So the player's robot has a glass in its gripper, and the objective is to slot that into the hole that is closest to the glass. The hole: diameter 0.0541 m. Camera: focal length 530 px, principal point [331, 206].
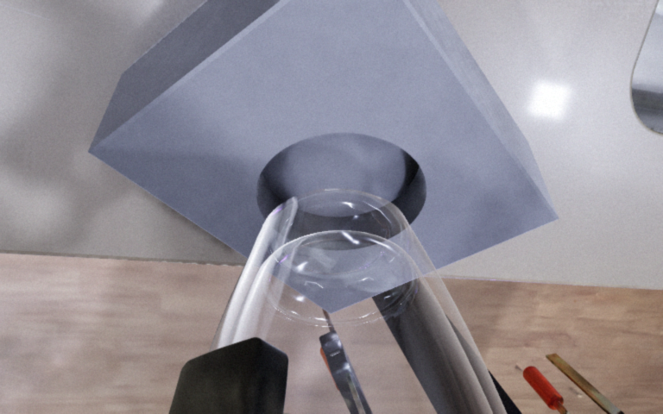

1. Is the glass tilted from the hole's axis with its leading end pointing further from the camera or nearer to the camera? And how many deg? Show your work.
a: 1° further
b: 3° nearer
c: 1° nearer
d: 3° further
If it were straight, the glass would be seen about 51° from end-on
It's seen about 48° from end-on
Its back end leans 51 - 48 = 3° nearer to the camera, so its leading end points further from the camera
=> d
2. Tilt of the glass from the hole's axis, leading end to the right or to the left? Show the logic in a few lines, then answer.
Leading end at [333, 239]
50 mm back along its center line: [344, 393]
If it were straight, that would be at [336, 397]
The difference has a component of 7.5 px to the right
At about 4.1 px/mm, that's 7.5 / 4.1 = 1.8 mm
Its back end leans asin(1.8 / 50) = 2° that way, so its leading end points to the left
=> left
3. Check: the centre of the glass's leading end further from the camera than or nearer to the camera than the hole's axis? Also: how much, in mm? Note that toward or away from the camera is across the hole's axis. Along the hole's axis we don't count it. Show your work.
Leading end at [333, 239], hole at [341, 198]
Gap along the axis ≈ 12.9 mm
Pushed straight in, it lands at [332, 208]
Its miss has a component of 9.4 px further from the camera
Scale that way ≈ 2.1 px/mm
Offset = 9.4 / 2.1 = 4.5 mm
=> further, 4.5 mm
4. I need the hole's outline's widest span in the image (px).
170 px
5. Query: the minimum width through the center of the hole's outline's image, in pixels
117 px
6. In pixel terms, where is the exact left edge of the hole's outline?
[256, 201]
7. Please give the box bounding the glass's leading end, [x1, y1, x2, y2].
[259, 185, 405, 283]
